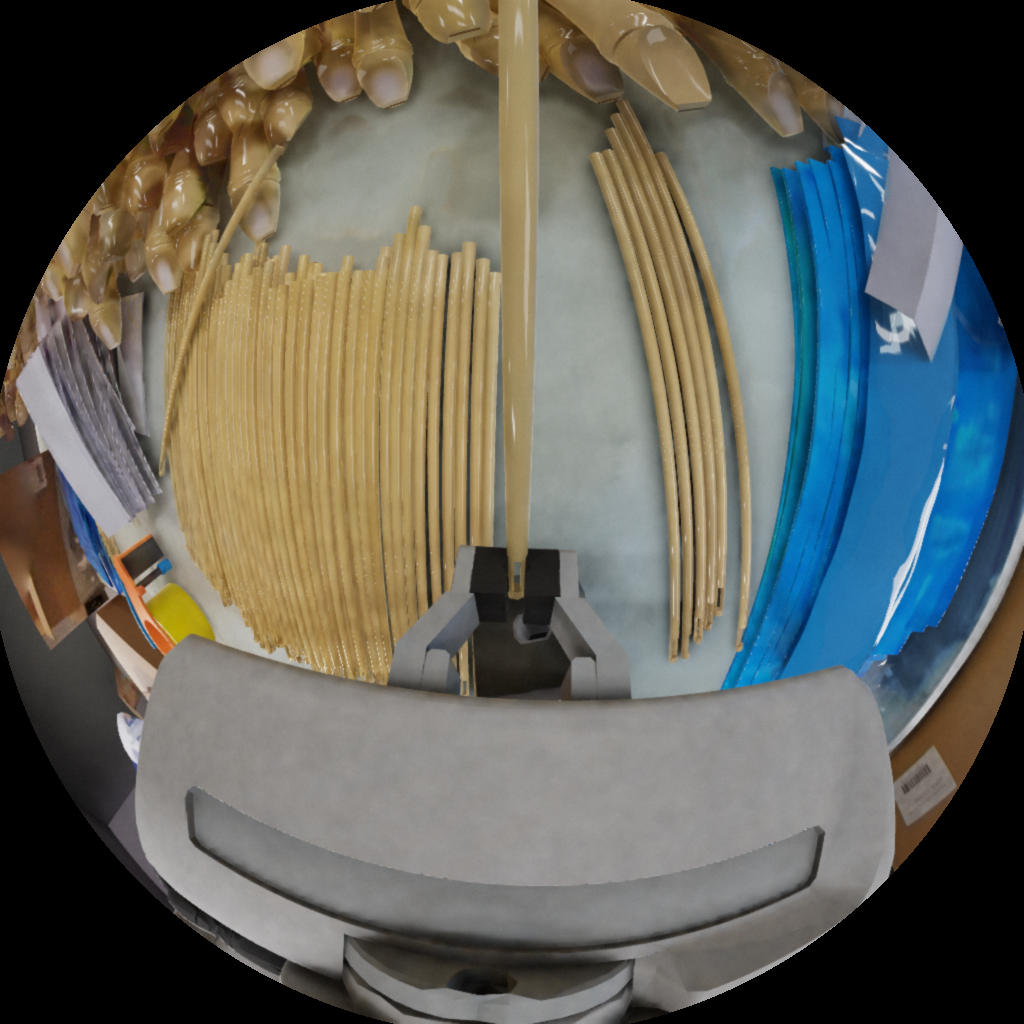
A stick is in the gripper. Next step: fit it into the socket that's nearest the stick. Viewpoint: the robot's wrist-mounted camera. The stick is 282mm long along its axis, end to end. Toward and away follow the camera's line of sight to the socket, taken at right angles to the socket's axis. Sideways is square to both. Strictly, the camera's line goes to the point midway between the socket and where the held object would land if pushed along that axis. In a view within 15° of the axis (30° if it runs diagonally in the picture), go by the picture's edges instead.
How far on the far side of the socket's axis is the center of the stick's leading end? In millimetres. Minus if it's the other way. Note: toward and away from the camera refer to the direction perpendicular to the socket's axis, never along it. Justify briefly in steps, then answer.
Leading end at (516, 594), socket at (532, 626)
Gap along the axis ≈ 15.4 mm
Pushed straight in, it lands at (526, 611)
Its miss has a component of 16.2 px further from the camera
Scale that way ≈ 2.5 px/mm
Offset = 16.2 / 2.5 = 6.5 mm
=> 6.5
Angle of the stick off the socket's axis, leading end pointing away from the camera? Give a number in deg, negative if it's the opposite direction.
-1
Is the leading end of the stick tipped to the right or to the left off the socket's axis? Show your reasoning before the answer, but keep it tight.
Leading end at (516, 594)
50 mm back along its center line: (518, 476)
If it were straight, that would be at (466, 500)
The difference has a component of 57.8 px to the right
At about 4.46 px/mm, that's 57.8 / 4.46 = 13.0 mm
Its rear end leans asin(13.0 / 50) = 15° that way, so its leading end points to the left
=> Left
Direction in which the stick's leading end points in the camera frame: [0.00, 0.71, 0.71]
